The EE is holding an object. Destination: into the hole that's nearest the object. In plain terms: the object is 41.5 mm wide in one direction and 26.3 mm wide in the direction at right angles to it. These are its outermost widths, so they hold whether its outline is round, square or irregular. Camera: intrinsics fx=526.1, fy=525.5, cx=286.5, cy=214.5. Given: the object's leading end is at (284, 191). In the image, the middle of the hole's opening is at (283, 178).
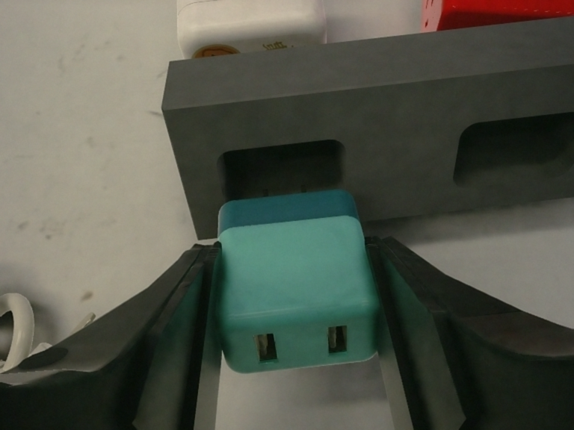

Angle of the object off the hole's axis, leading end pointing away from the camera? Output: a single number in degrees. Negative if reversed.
0.5

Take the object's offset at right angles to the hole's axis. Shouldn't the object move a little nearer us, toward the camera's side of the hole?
Yes

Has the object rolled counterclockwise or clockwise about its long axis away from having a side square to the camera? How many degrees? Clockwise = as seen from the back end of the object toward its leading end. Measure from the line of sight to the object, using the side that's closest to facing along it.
Clockwise, 0.2°
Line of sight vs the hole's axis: 38.6°
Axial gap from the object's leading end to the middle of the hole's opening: 0.0016 m
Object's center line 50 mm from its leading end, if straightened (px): (299, 309)
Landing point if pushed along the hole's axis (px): (284, 188)
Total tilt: 0.7°
